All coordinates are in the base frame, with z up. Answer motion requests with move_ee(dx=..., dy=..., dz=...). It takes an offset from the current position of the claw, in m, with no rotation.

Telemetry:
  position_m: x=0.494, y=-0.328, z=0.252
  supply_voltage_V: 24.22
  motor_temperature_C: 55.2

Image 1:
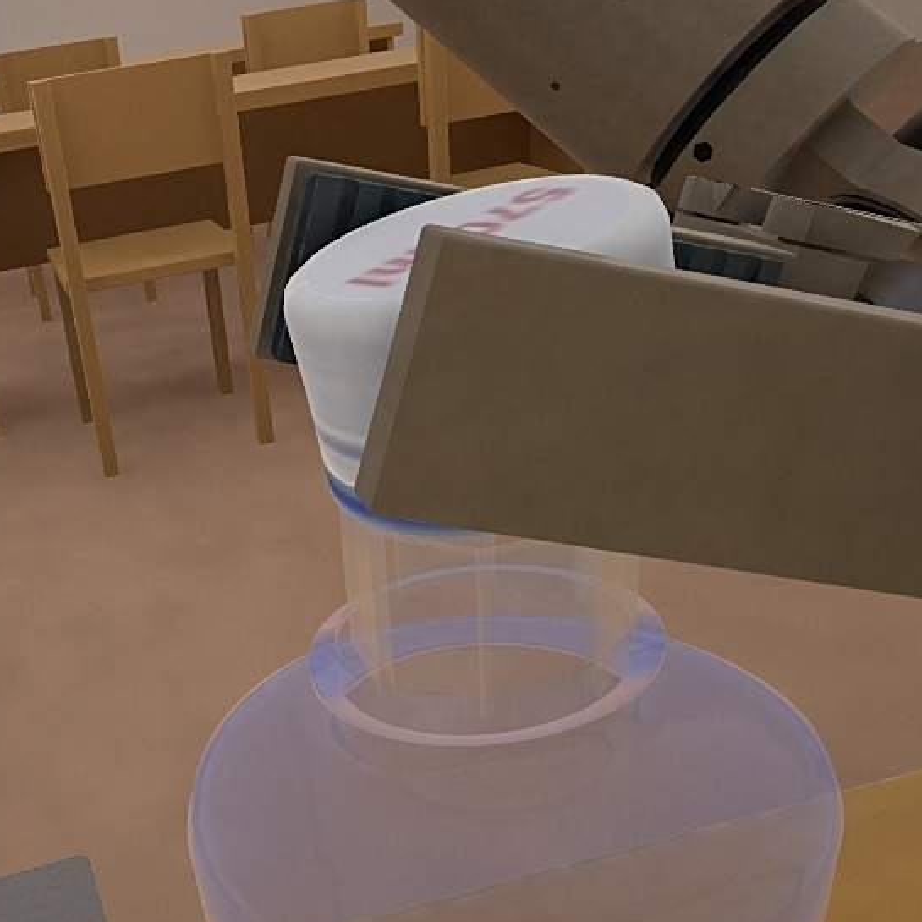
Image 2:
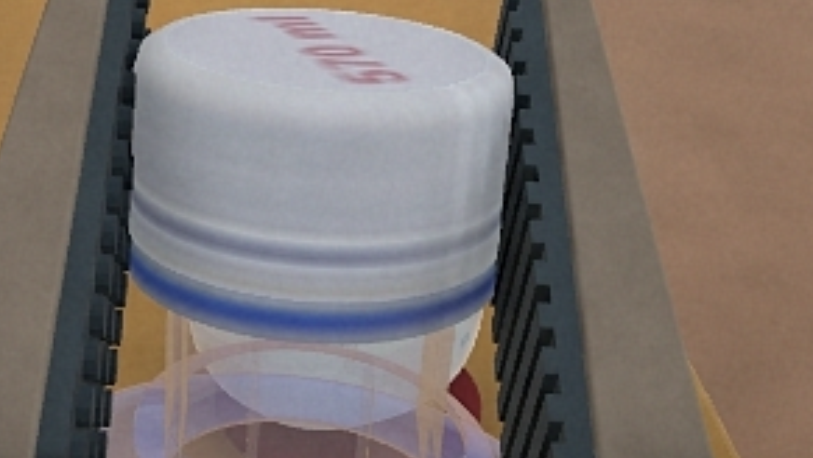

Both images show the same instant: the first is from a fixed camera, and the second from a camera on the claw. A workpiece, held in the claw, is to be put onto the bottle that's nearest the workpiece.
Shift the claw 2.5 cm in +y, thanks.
move_ee(dx=0.000, dy=0.025, dz=0.000)
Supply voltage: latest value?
24.22 V
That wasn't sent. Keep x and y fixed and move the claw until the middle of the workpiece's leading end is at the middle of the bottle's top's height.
move_ee(dx=0.000, dy=0.000, dz=-0.004)
